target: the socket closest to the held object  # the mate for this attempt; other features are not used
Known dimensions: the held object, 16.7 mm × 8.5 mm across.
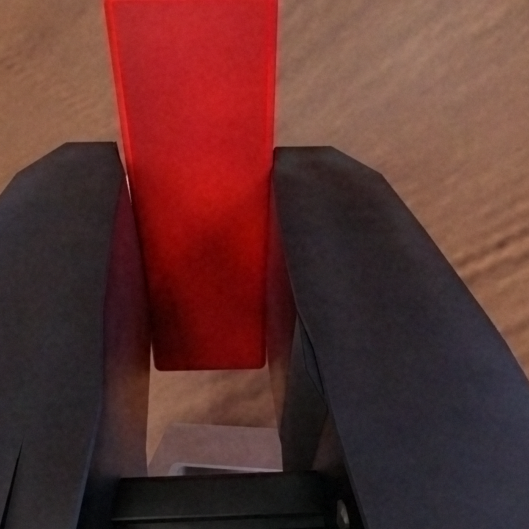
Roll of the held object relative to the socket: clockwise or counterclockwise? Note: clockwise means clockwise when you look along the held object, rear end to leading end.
counterclockwise

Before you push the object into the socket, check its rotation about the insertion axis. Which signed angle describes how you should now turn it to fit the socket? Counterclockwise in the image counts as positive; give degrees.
-11°

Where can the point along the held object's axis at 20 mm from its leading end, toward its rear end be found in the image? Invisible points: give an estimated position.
(205, 241)

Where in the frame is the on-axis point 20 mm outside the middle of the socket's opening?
(217, 391)

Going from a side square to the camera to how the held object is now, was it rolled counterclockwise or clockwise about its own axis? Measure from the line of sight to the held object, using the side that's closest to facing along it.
clockwise

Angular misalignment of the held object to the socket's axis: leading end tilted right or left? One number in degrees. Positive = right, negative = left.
-1

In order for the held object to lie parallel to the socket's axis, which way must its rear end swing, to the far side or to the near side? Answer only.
far side

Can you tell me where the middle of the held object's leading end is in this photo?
(210, 353)

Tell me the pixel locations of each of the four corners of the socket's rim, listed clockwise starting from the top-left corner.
(179, 465), (280, 473), (275, 517), (162, 507)

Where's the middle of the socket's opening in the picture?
(223, 489)

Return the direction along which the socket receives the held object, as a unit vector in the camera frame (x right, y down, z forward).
[0.04, 0.92, 0.39]

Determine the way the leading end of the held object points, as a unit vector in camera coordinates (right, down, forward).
[0.00, 0.79, 0.61]

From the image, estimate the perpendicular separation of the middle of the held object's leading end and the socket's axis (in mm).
1 mm
